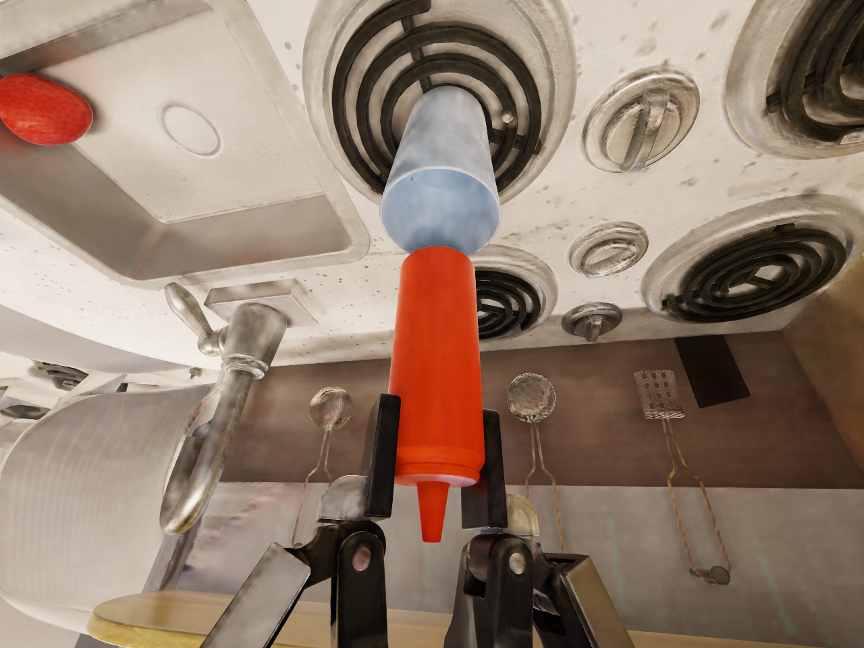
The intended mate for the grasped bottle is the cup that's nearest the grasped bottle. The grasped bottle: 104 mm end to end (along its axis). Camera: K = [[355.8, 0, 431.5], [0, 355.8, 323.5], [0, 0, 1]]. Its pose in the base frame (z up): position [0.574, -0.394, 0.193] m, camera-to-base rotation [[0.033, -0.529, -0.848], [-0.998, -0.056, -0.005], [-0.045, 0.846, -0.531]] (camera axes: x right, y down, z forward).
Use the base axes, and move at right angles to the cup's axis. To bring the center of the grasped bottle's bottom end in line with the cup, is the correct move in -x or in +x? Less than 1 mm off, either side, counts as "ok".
+x
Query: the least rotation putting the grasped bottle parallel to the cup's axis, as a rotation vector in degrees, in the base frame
[-1, -1, 0]
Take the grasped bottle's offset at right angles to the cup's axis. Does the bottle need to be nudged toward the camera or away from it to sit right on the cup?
Toward it
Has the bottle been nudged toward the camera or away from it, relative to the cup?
Away from it
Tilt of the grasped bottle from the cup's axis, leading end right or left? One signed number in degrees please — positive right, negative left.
-1
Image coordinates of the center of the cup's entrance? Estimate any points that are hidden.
(439,220)
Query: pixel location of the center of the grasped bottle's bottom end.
(437,270)
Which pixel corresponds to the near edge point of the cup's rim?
(442,168)
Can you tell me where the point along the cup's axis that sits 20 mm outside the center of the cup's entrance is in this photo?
(437,257)
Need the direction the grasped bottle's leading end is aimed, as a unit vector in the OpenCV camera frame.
[0.03, -0.84, 0.54]
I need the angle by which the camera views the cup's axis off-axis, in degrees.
42
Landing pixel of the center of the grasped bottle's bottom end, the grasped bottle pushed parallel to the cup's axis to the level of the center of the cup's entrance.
(438,262)
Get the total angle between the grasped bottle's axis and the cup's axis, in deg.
1
